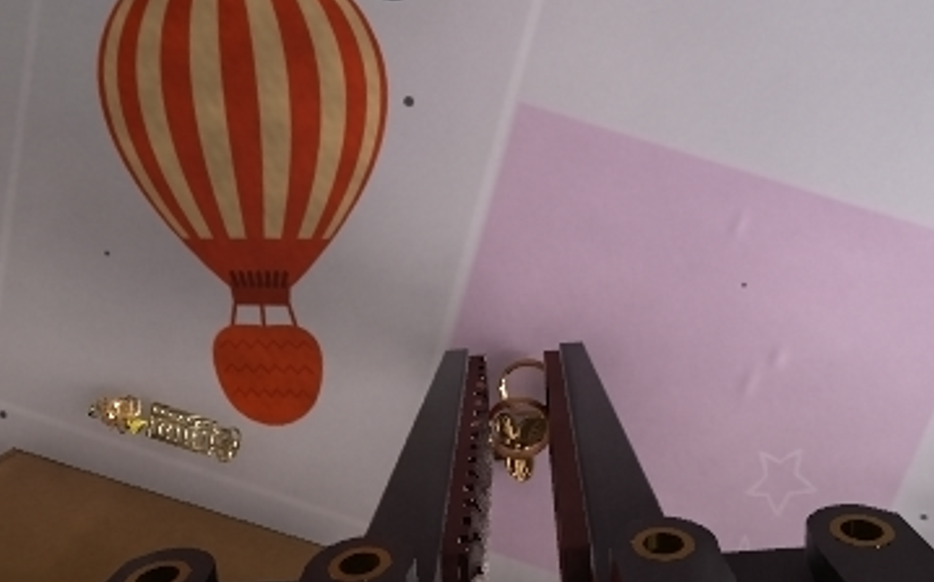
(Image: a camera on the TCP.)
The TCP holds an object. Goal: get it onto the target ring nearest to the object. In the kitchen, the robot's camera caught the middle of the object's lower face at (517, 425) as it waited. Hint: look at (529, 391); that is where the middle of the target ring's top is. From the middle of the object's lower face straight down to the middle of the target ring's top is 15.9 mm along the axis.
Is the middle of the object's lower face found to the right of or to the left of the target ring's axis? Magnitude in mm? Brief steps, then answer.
Leading end at (517, 425), target ring at (529, 391)
Gap along the axis ≈ 15.9 mm
Pushed straight on, it lands at (528, 392)
Its miss has a component of 0.8 px left
Scale that way ≈ 4.91 px/mm
Offset = 0.8 / 4.91 = 0.2 mm
Answer: Left, 0.2 mm
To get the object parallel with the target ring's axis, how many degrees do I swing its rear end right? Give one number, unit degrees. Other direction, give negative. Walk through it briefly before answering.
Leading end at (517, 425)
10 mm back along its center line: (517, 452)
If it were straight, that would be at (508, 450)
The difference has a component of 9.1 px right
At about 5.7 px/mm, that's 9.1 / 5.7 = 1.6 mm
Its rear end leans asin(1.6 / 10) = 9° that way, so its leading end points left
Answer: -9
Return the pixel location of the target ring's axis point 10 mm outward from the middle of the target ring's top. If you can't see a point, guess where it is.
(522, 412)
